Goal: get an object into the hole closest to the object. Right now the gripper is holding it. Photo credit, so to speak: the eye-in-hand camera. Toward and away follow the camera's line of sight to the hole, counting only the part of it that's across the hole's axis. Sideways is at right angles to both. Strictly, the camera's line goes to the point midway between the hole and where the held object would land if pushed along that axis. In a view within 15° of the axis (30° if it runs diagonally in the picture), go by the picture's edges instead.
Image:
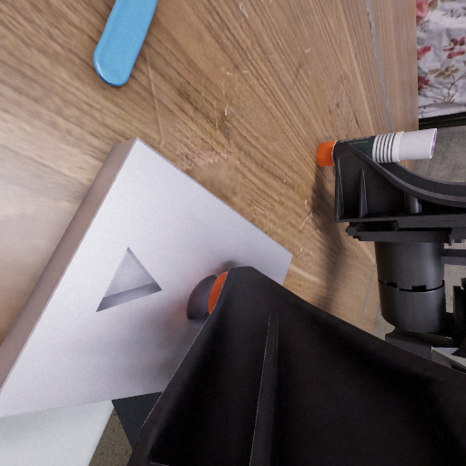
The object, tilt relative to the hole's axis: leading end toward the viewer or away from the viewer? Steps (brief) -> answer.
Leading end at [223, 296]
10 mm back along its center line: [239, 300]
If it were straight, that would be at [236, 303]
The difference has a component of 1.8 px away from the viewer
At about 1.18 px/mm, that's 1.8 / 1.18 = 1.5 mm
Its rear end leans asin(1.5 / 10) = 9° that way, so its leading end points toward the viewer
=> toward
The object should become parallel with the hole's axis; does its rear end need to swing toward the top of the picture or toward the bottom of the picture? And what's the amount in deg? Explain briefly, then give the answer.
Leading end at [223, 296]
10 mm back along its center line: [239, 300]
If it were straight, that would be at [236, 303]
The difference has a component of 3.9 px toward the top of the picture
At about 2.01 px/mm, that's 3.9 / 2.01 = 1.9 mm
Its rear end leans asin(1.9 / 10) = 11° that way, so its leading end points toward the bottom of the picture
=> 11° down
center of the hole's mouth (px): [210, 301]
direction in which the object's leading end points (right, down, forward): [-0.85, -0.07, 0.52]
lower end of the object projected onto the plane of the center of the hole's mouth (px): [214, 291]
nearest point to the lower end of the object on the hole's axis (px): [219, 306]
